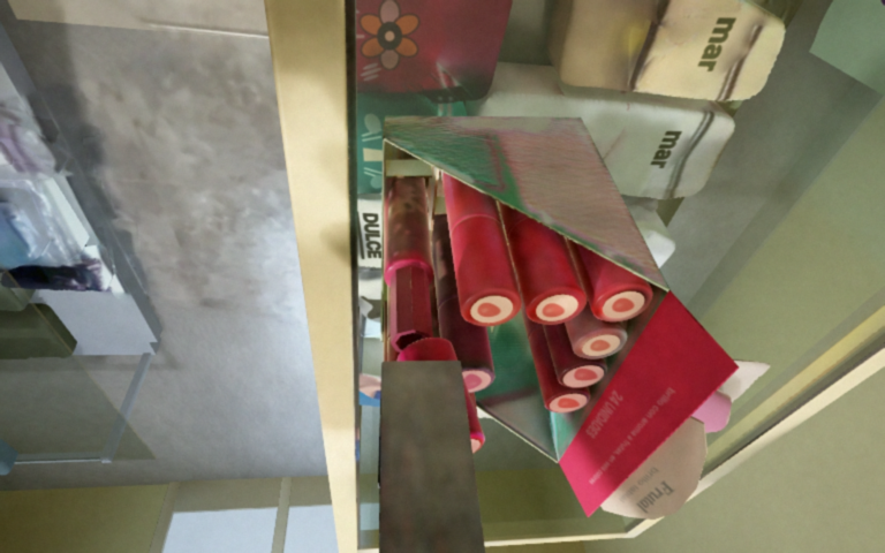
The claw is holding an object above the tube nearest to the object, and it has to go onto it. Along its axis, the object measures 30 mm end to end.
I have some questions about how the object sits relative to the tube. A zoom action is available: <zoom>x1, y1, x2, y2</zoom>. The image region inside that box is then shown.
<zoom>380, 290, 500, 410</zoom>
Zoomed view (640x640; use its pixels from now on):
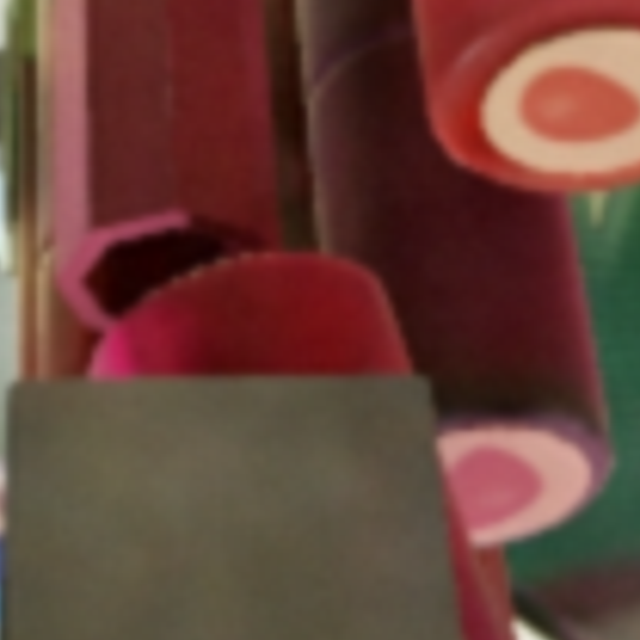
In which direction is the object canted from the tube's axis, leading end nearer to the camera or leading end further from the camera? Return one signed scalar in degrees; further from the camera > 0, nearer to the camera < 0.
-2
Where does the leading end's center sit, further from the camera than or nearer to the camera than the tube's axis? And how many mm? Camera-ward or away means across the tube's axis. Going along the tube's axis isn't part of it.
nearer, 0.7 mm
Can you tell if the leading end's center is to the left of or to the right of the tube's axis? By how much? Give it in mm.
right, 3.6 mm
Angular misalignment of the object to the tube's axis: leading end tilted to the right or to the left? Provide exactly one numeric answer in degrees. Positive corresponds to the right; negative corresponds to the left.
-11
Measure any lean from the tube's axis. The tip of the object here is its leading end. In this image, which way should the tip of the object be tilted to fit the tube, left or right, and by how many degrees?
Right, 11 degrees
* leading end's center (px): (238, 338)
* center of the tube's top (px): (170, 281)
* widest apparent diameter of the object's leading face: 306 px
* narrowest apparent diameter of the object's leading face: 158 px
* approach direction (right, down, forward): [-0.08, -0.73, 0.68]
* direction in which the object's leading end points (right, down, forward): [-0.27, -0.73, 0.63]
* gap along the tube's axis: 4.6 mm
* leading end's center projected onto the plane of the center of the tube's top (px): (233, 269)
